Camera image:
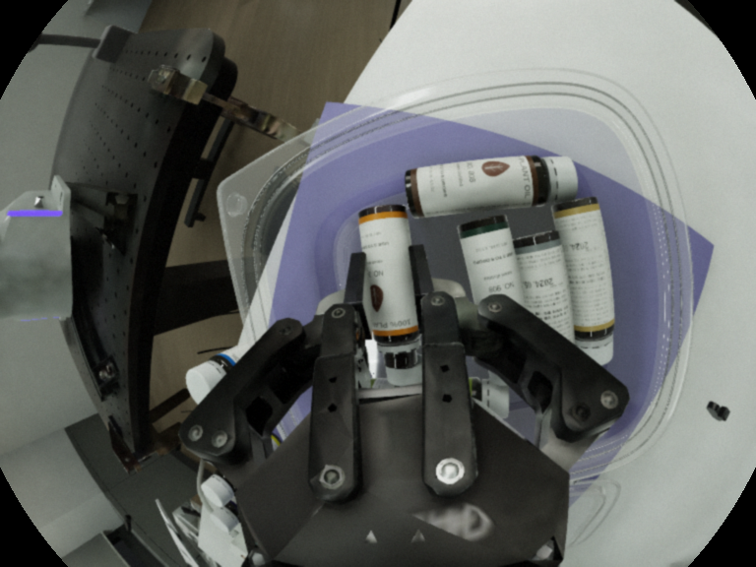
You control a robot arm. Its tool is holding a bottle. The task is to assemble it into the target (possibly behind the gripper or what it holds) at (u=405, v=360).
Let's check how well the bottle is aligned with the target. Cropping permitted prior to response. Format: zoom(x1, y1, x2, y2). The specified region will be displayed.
zoom(280, 240, 480, 440)
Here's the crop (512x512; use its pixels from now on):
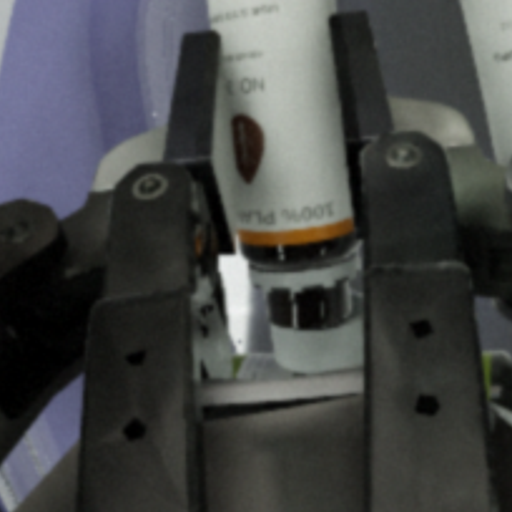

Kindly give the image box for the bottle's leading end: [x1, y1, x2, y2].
[267, 302, 351, 329]

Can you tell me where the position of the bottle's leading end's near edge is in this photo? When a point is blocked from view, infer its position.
(310, 328)

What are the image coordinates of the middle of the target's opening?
(322, 308)

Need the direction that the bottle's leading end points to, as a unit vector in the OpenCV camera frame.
[0.13, 0.99, 0.03]

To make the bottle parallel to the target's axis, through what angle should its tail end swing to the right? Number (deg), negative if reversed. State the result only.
1

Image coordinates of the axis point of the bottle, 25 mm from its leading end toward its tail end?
(294, 189)

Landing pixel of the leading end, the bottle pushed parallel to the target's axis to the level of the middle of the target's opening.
(310, 321)

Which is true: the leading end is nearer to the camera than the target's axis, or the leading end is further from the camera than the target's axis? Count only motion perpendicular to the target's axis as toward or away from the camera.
Nearer

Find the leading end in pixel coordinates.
(309, 315)

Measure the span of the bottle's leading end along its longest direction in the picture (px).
84

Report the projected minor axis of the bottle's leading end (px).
26

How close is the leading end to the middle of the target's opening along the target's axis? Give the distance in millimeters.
1.3 mm

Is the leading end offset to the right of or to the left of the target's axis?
Left
